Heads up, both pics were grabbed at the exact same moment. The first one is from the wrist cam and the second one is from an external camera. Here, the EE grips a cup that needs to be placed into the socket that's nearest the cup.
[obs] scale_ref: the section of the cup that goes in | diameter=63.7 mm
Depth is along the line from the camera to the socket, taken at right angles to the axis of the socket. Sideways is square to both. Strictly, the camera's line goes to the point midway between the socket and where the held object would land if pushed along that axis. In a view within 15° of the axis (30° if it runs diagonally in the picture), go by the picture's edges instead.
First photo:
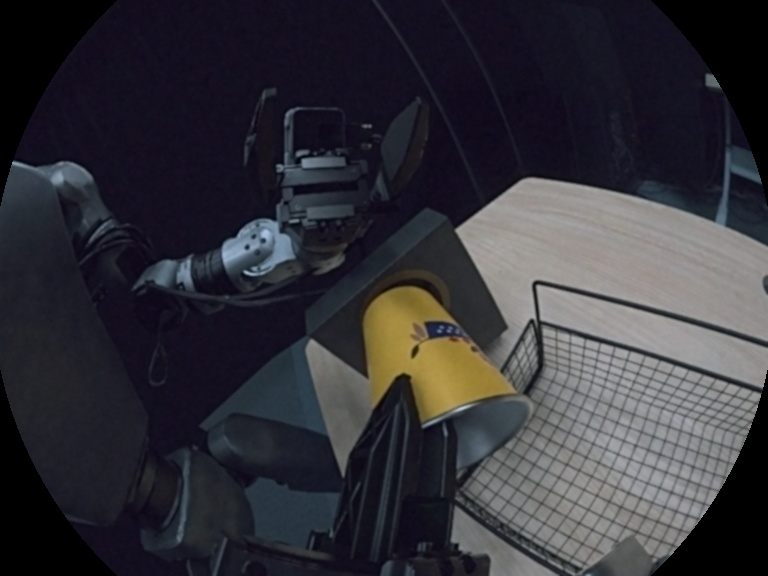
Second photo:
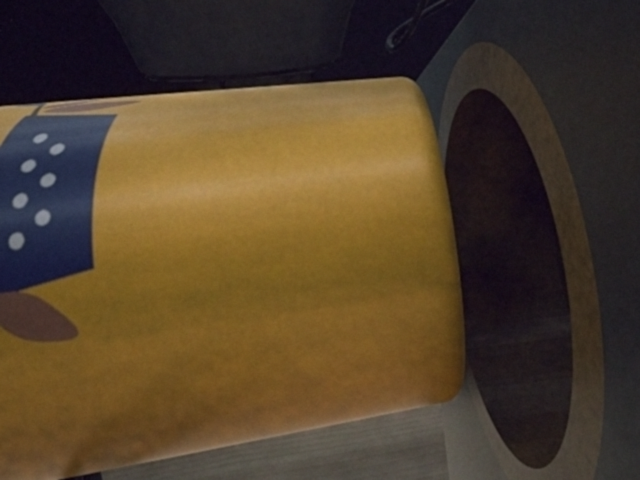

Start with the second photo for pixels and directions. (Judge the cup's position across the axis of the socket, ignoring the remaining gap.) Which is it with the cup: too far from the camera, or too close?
Too far from the camera, 4 mm.
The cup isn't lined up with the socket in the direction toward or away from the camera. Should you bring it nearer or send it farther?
Nearer
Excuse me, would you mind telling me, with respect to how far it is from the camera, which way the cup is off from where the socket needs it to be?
Too far from the camera
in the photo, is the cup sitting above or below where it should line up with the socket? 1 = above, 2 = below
1
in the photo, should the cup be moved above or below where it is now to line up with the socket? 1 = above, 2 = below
2
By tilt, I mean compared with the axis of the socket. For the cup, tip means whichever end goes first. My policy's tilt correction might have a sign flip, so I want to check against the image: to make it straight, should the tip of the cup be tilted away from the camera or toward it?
The tip should be tilted away from the camera.
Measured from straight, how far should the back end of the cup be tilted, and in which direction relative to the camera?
5°, toward the camera
